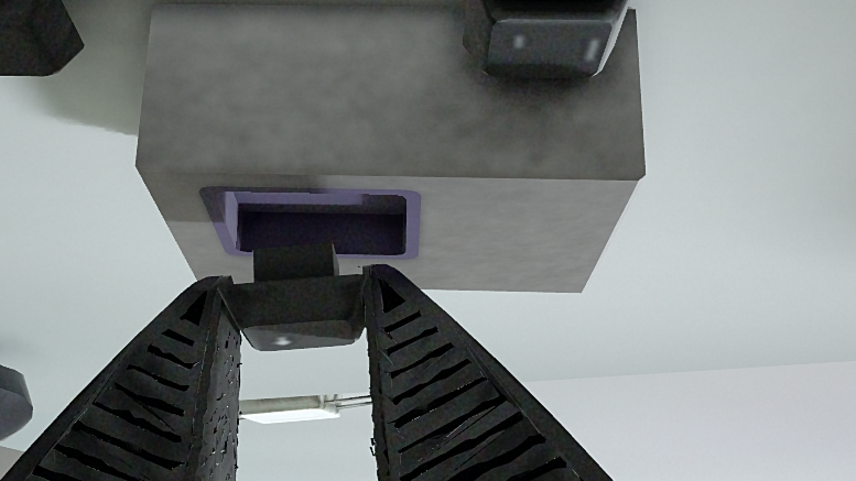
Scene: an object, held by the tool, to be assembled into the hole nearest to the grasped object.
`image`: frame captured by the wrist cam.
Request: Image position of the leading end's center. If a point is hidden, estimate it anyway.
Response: (296, 257)

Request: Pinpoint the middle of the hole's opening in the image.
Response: (315, 225)

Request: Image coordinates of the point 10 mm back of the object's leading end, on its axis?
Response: (300, 334)

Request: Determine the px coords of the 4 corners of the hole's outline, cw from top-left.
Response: (212, 191), (406, 194), (405, 255), (237, 252)

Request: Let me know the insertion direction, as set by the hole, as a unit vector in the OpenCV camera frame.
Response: [0.04, -0.93, 0.37]

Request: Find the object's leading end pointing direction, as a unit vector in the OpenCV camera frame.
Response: [-0.06, -0.93, 0.35]

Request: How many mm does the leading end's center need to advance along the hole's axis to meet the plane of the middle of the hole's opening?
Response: 5 mm

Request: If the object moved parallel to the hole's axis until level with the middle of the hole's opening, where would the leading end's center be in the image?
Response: (299, 217)

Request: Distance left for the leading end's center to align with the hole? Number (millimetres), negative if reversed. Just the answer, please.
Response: -2

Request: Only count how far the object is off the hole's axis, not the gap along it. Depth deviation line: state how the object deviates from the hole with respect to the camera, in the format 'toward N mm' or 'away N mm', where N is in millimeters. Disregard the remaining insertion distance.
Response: toward 3 mm

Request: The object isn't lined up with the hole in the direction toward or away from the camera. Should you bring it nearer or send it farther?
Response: Farther

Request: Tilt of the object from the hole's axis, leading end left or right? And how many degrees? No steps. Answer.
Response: left, 6°

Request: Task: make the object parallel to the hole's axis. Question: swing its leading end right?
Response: yes

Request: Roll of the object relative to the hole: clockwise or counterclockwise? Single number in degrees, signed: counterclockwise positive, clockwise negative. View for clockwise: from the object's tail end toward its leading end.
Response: 2

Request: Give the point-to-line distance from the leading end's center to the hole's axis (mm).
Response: 4 mm

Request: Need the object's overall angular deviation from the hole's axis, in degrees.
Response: 6°
